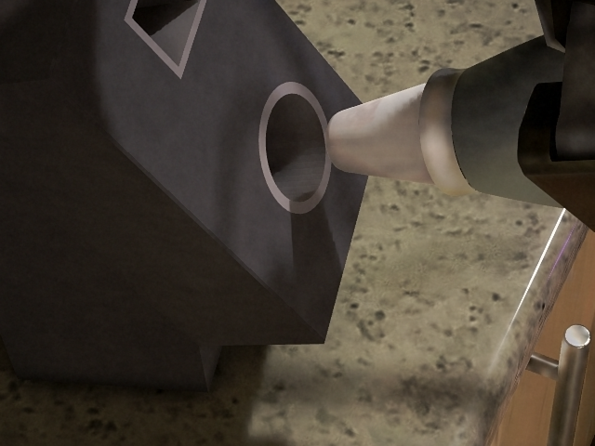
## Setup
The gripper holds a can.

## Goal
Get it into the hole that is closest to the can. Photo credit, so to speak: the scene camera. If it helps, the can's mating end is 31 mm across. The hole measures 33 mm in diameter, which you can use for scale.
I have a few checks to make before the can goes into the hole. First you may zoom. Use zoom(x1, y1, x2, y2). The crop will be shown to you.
zoom(225, 0, 595, 370)
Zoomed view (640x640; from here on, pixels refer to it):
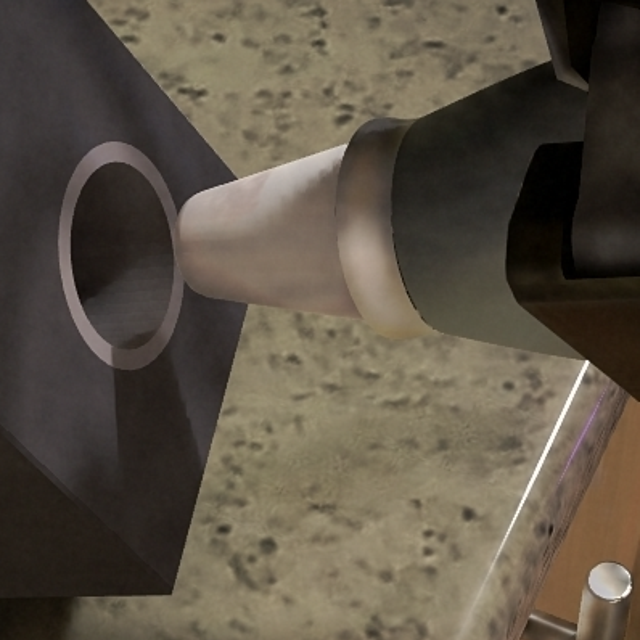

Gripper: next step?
It's lined up and straight, so push it straight in.
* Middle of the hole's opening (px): (123, 255)
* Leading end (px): (192, 246)
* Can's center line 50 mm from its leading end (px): (454, 223)
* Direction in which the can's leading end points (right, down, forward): [-0.85, 0.05, 0.53]
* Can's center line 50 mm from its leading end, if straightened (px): (451, 224)
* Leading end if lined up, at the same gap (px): (192, 250)
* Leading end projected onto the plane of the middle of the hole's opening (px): (122, 251)
